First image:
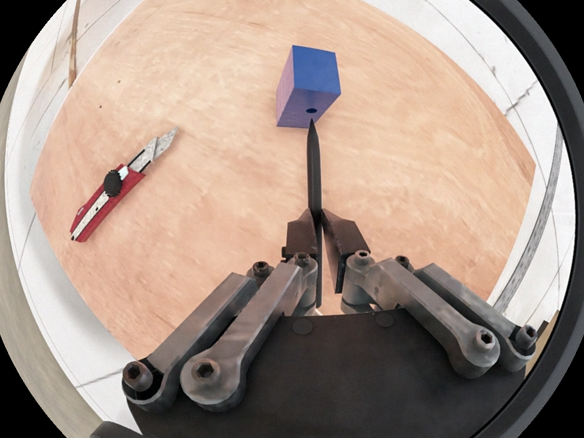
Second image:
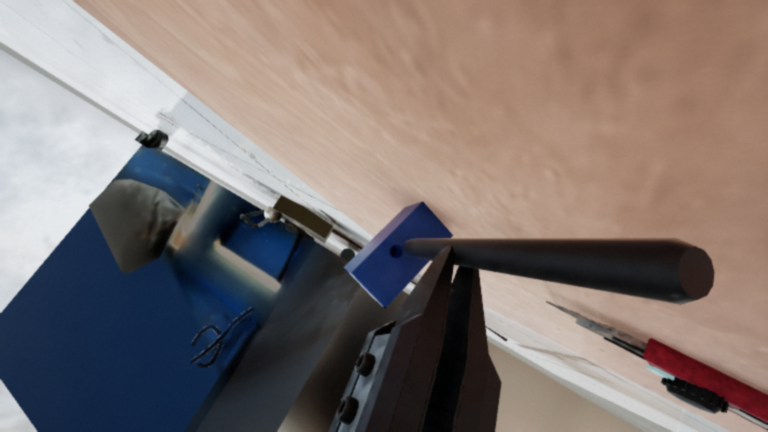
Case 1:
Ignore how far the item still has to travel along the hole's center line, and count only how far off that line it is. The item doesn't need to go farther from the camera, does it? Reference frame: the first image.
No, it doesn't.
